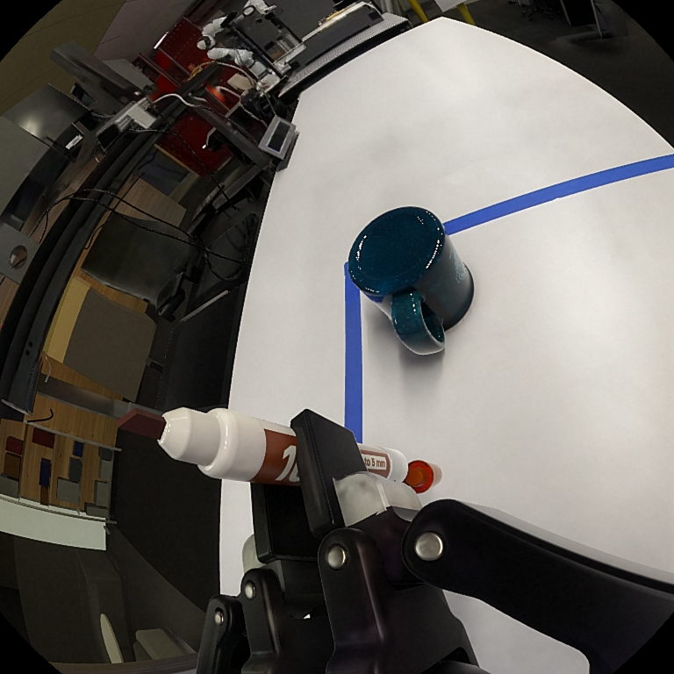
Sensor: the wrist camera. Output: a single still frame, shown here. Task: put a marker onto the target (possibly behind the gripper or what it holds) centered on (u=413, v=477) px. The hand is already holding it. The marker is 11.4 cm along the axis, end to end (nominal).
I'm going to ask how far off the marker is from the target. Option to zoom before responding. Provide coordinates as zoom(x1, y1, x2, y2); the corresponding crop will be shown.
zoom(360, 420, 460, 520)
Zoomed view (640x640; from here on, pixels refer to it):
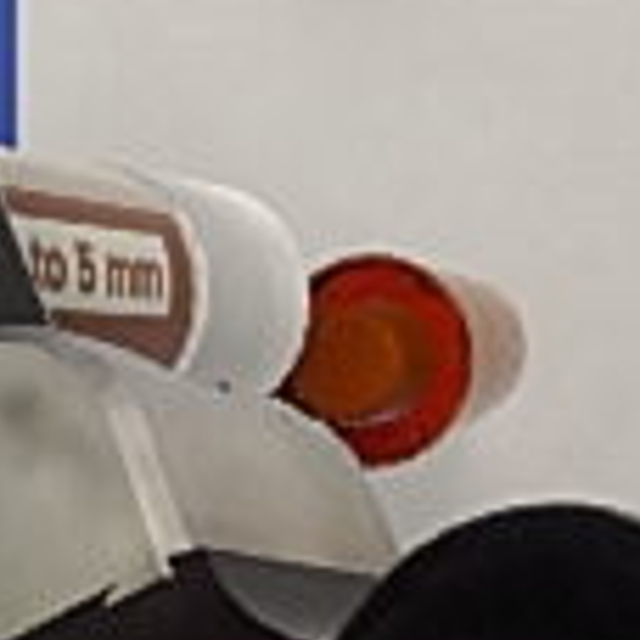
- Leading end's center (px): (196, 305)
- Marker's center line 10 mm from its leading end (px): (130, 300)
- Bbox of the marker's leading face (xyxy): [89, 184, 310, 426]
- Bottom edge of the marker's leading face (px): (198, 426)
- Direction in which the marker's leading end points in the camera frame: [0.60, 0.39, 0.70]
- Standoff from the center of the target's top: 23.2 mm
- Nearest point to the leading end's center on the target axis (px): (218, 378)
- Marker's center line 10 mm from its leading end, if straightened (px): (131, 306)
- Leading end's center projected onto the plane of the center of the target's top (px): (321, 301)
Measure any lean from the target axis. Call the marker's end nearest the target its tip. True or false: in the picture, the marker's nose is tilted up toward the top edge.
False
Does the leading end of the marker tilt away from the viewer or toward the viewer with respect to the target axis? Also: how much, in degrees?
0°
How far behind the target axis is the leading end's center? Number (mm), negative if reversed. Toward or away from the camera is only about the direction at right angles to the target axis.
1.6
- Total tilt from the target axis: 2°
